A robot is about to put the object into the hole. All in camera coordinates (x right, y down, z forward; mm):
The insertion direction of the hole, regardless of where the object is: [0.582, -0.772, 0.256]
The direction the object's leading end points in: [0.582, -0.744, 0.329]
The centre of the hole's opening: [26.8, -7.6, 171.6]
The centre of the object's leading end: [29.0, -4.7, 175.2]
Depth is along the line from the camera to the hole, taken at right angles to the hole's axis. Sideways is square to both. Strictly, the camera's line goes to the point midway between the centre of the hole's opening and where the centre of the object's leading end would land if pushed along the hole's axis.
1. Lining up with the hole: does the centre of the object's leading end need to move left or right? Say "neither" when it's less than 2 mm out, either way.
Left
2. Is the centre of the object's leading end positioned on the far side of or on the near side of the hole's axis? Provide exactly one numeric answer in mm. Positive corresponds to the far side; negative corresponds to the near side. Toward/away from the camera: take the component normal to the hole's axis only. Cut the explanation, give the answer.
+4.2
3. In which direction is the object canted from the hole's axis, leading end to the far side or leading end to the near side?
Far side
